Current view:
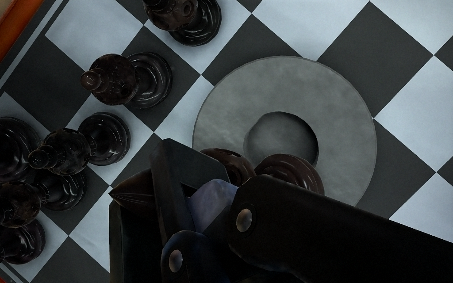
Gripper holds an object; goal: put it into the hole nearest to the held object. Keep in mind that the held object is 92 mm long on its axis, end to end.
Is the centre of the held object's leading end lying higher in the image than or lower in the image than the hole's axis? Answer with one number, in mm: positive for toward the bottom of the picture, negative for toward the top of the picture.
16.0
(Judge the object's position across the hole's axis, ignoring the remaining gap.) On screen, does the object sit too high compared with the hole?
No
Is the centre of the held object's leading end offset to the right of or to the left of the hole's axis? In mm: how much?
right, 4.9 mm
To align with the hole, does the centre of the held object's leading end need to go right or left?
left
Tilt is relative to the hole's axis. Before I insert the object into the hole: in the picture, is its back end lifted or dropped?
Lifted
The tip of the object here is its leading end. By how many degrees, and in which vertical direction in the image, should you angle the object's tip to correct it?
11° up
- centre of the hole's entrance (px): [281, 149]
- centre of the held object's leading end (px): [290, 193]
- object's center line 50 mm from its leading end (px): [214, 193]
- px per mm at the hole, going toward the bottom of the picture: 2.3
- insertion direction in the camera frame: [0.17, -0.13, 0.98]
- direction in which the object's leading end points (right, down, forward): [0.59, 0.09, 0.80]
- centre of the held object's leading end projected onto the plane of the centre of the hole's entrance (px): [292, 185]
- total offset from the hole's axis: 16.8 mm
